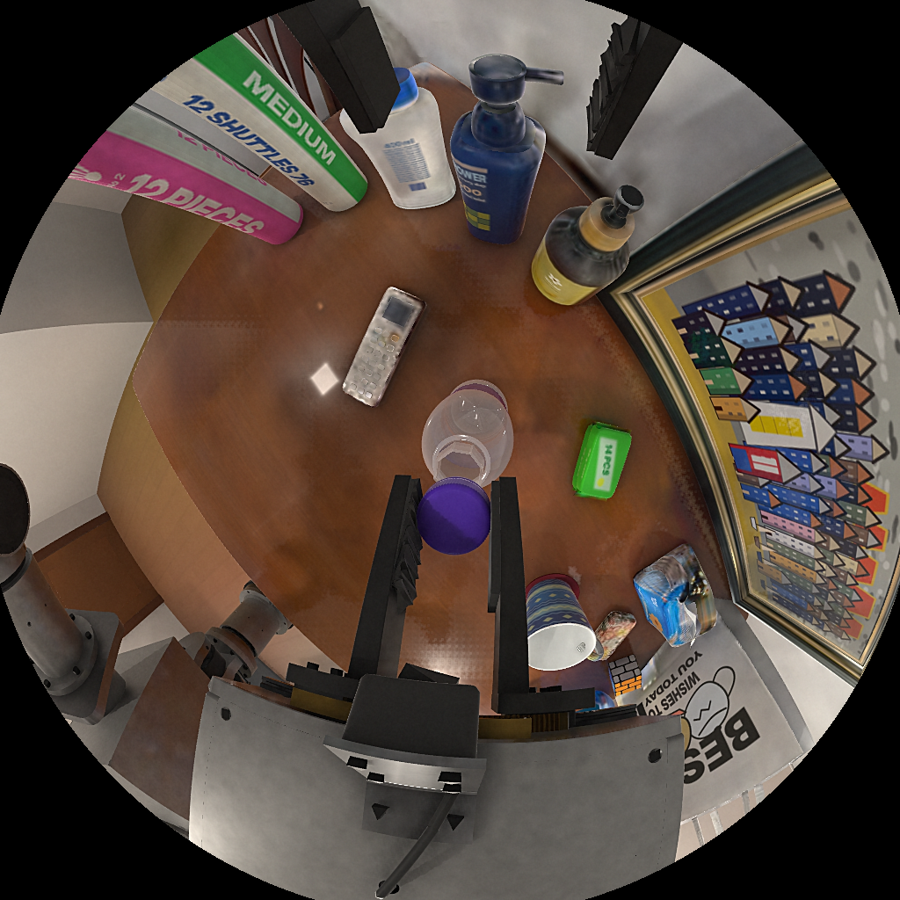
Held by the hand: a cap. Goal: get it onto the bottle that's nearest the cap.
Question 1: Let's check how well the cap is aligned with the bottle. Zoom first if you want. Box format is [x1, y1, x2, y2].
[370, 420, 510, 560]
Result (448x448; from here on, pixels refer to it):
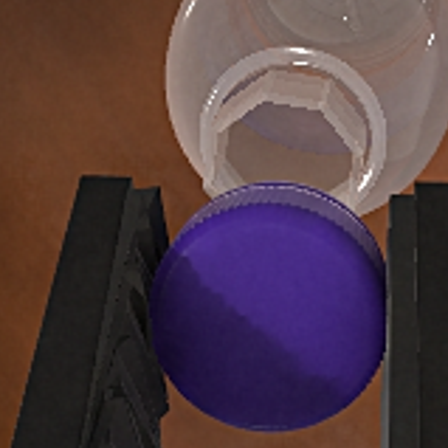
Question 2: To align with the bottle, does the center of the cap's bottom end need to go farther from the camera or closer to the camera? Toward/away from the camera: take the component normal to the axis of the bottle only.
Closer
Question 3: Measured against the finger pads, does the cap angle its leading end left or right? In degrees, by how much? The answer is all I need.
0 degrees
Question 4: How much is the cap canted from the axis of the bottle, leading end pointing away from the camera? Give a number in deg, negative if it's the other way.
10
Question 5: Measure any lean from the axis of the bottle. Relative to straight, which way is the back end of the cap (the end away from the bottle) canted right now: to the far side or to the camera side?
Camera side
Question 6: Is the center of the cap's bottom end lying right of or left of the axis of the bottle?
Right
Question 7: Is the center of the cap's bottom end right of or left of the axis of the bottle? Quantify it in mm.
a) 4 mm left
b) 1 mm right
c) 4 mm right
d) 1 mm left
c
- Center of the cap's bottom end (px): [277, 287]
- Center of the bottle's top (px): [281, 171]
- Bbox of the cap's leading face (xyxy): [168, 179, 387, 388]
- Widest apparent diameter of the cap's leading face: 219 px
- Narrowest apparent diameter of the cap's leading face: 208 px
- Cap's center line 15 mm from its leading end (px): [268, 321]
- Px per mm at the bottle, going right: 6.8
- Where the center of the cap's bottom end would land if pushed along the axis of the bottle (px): [289, 234]
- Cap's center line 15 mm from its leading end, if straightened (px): [263, 340]
